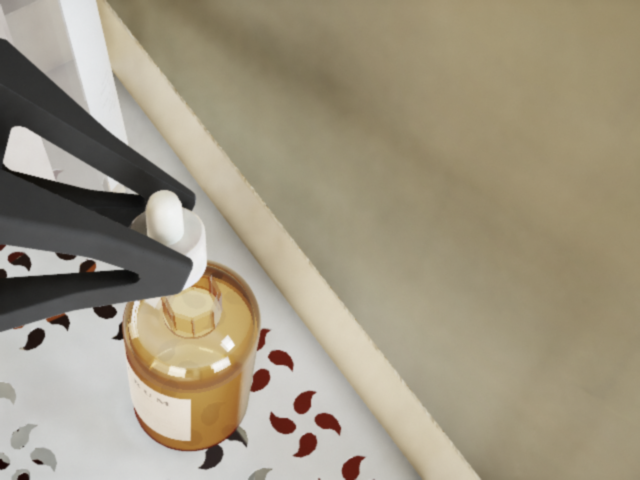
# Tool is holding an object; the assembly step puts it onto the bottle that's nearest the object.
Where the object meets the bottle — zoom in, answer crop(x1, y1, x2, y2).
crop(50, 130, 290, 370)
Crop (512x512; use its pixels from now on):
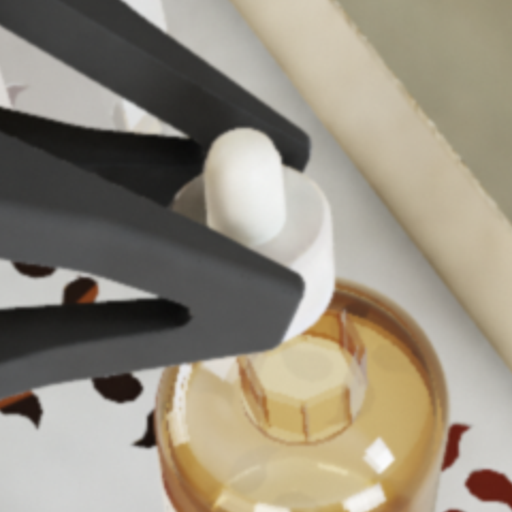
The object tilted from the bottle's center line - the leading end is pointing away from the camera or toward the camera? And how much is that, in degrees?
toward, 11°
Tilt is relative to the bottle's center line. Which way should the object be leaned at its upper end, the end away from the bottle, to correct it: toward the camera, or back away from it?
Toward the camera
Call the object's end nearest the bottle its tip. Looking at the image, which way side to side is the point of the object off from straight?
Right
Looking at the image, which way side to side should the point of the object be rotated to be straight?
Left
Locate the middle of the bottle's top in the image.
(301, 351)
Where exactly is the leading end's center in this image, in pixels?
(252, 284)
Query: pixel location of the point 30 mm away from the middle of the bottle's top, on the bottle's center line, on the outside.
(294, 258)
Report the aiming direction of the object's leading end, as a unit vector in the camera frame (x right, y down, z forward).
[0.00, 0.65, 0.76]
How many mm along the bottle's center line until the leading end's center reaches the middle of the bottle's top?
22 mm
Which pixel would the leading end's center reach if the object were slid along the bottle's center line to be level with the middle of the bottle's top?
(260, 351)
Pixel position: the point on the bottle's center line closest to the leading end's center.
(296, 283)
